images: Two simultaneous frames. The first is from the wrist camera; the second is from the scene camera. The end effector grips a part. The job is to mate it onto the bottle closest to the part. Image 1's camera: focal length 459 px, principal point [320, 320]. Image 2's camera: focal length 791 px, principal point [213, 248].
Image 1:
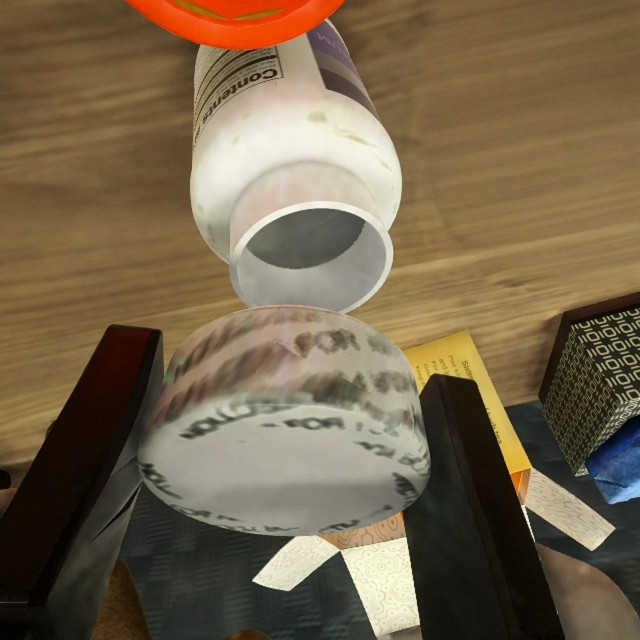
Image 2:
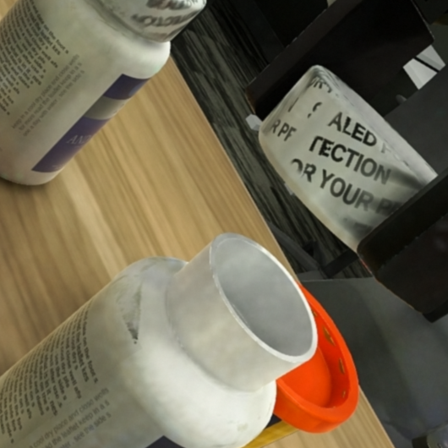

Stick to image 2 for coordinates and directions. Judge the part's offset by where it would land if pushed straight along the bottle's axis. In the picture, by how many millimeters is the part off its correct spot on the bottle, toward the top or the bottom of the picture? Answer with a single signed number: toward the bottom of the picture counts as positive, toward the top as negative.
-7.2 mm
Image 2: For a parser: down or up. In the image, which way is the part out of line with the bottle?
up
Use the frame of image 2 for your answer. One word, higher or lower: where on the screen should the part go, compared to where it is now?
lower
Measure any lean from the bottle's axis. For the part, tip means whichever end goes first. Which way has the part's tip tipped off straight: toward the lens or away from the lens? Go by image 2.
Toward the lens, by 9°.
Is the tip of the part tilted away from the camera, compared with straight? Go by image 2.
No
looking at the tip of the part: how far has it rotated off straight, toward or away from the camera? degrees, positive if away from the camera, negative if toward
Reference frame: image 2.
-9°
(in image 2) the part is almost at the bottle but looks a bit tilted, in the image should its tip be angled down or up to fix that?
its tip should be angled up.
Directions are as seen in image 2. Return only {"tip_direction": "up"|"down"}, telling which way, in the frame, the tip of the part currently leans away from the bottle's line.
{"tip_direction": "down"}
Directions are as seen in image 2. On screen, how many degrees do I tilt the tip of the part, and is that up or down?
7°, up
